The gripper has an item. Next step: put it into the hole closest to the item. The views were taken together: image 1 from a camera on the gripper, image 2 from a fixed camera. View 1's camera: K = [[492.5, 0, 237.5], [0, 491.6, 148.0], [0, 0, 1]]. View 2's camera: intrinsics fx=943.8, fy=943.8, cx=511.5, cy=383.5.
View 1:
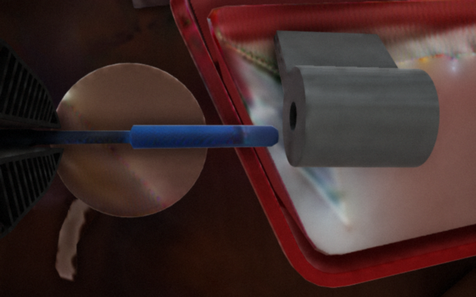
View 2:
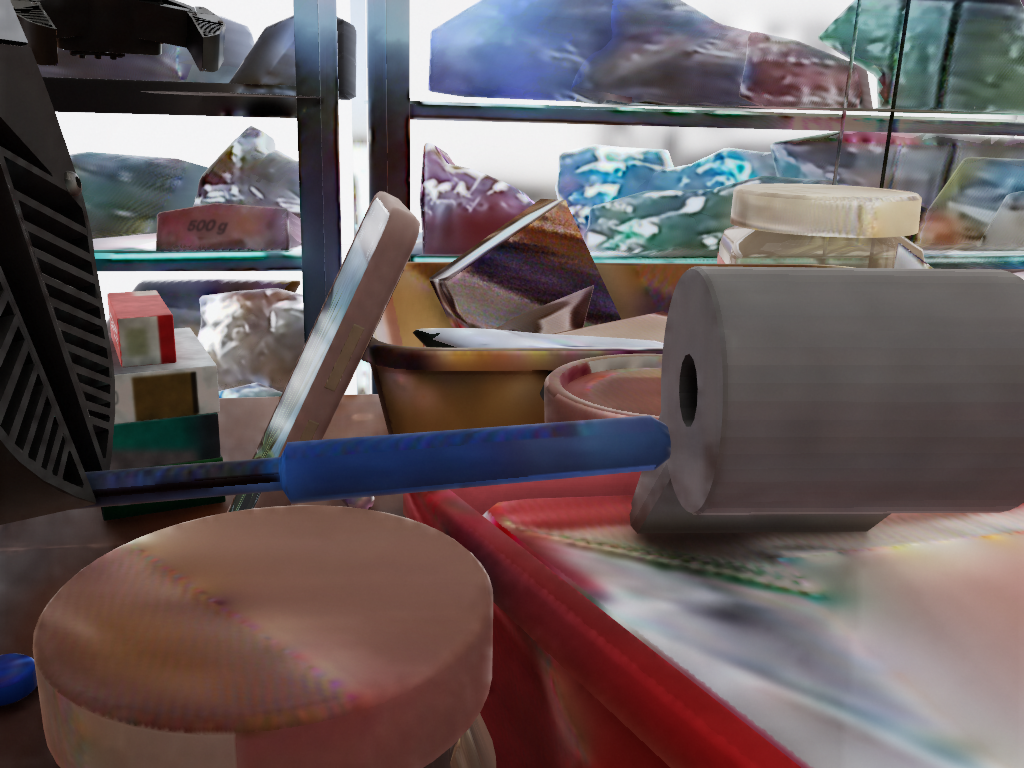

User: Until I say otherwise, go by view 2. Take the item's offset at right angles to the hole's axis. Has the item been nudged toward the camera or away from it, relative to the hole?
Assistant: Toward it
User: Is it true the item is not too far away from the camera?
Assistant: Yes
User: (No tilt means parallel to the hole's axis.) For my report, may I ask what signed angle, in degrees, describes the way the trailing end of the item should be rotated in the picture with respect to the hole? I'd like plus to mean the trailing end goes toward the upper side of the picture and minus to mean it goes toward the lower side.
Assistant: +5°
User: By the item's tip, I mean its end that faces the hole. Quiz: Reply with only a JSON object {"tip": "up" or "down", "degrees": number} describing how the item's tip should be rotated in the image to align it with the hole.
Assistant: {"tip": "down", "degrees": 5}
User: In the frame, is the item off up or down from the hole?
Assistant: down
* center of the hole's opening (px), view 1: (293, 116)
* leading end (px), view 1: (277, 136)
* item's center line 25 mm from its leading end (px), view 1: (210, 136)
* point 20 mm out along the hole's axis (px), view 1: (238, 115)
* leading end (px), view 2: (666, 441)
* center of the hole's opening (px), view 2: (688, 390)
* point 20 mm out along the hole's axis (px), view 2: (554, 390)
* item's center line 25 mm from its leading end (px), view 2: (492, 455)
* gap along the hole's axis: 4.4 mm
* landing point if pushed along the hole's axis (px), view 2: (697, 441)
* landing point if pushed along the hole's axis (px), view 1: (289, 136)
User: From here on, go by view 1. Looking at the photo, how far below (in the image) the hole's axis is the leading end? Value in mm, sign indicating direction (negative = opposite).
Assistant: 7.2
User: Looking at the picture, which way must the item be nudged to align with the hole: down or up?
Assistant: Up
